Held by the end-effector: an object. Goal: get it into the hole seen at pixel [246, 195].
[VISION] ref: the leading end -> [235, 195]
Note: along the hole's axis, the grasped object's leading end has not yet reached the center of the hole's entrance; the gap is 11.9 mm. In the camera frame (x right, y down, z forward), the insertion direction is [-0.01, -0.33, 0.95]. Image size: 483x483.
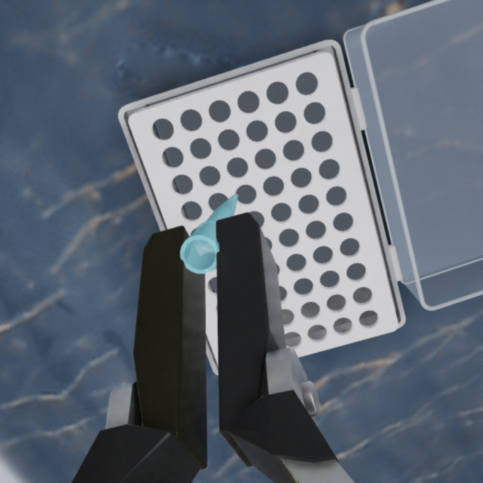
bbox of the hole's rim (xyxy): [235, 184, 256, 205]
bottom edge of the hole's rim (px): [246, 205]
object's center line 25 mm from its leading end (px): [225, 211]
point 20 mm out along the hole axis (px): [246, 209]
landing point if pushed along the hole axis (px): [235, 187]
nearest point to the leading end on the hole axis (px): [246, 203]

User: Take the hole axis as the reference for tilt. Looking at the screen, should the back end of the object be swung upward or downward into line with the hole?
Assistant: downward

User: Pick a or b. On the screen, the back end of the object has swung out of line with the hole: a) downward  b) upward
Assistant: b

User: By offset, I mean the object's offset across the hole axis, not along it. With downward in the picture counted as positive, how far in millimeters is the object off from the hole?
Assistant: -2.8 mm

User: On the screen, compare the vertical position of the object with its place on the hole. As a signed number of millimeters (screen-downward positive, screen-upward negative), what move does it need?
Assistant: +2.8 mm

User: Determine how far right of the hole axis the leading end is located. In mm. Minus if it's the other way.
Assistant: -3.7

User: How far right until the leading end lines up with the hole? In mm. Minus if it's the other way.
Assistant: 3.7

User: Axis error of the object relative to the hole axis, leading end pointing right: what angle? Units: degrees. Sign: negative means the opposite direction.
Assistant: 7
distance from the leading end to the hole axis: 4.6 mm
